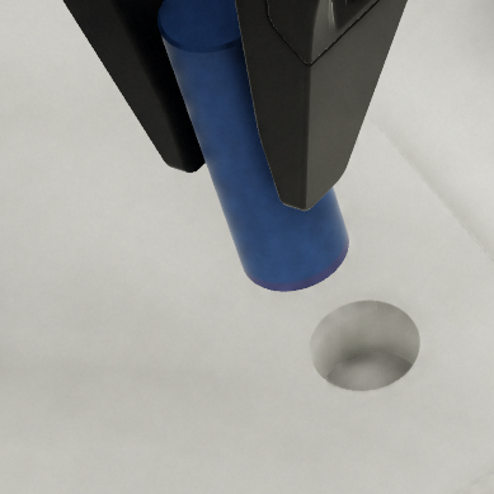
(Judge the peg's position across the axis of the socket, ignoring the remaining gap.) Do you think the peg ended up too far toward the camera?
Yes
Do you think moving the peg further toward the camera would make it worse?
Yes
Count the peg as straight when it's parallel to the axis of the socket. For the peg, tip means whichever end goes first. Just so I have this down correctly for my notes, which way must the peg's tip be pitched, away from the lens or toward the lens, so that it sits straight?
Away
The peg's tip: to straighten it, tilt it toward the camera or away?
Away, by 6.2°.
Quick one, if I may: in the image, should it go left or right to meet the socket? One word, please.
right
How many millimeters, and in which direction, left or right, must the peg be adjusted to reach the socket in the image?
7.7 mm, right
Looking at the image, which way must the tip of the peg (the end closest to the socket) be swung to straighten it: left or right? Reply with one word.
left
